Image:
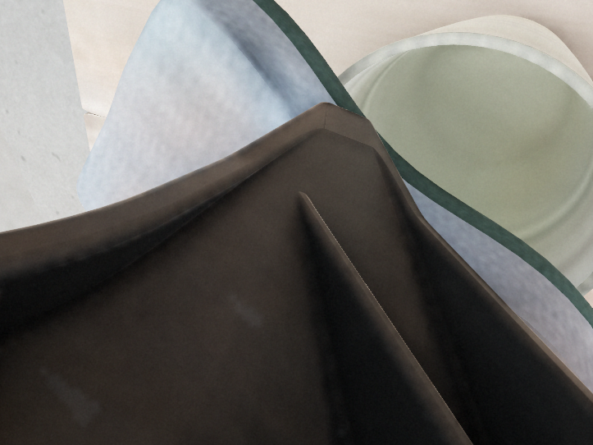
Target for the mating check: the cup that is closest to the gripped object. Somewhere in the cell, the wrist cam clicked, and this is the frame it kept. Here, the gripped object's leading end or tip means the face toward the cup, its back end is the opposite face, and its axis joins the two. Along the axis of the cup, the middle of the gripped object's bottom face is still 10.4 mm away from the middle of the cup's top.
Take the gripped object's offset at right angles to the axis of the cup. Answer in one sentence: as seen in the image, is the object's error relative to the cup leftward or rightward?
Its error is leftward.
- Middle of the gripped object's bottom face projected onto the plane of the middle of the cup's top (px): (353, 219)
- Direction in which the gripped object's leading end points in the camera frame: [0.49, -0.46, 0.74]
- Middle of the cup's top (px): (441, 204)

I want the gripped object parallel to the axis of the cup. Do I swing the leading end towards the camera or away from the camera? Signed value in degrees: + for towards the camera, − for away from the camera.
+1

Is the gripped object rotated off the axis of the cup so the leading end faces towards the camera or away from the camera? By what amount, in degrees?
Away, 1°

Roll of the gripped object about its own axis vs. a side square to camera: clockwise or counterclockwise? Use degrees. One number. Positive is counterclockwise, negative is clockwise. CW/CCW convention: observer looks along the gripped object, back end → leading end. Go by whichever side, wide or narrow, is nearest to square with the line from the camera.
-6
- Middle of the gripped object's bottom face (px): (339, 240)

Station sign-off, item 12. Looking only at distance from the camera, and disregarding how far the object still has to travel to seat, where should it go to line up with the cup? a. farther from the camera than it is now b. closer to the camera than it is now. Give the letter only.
b

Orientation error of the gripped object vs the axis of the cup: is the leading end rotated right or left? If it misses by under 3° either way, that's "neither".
Right
